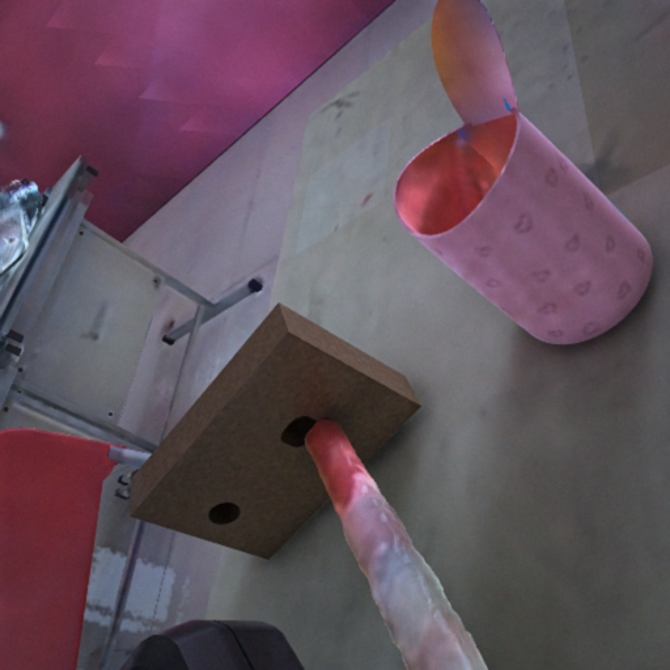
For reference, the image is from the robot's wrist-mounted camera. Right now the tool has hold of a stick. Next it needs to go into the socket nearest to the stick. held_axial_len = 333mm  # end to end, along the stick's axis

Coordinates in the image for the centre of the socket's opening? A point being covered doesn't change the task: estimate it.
[300, 432]
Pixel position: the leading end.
[323, 434]
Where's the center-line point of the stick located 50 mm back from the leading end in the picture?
[353, 491]
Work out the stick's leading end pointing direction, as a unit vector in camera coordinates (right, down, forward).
[-0.27, -0.35, 0.90]
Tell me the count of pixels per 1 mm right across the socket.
2.0
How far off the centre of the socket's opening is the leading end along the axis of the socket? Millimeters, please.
3.6 mm
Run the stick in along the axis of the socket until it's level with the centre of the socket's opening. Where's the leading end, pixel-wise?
[321, 429]
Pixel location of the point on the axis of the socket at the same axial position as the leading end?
[301, 436]
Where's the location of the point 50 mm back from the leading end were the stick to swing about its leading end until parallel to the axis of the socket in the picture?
[349, 512]
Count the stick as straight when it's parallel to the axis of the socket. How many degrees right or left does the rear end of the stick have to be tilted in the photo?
5° left.
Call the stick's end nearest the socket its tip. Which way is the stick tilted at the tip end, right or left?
Left
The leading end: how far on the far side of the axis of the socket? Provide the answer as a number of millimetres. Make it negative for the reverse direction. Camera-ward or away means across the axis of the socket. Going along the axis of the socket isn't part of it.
+3.2
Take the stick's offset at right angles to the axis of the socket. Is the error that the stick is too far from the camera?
Yes
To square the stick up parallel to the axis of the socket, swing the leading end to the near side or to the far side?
Near side
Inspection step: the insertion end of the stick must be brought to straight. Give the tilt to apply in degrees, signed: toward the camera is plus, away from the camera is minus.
12°
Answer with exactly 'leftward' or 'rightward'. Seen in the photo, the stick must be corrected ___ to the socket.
leftward
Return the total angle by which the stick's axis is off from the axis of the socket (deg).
13 degrees
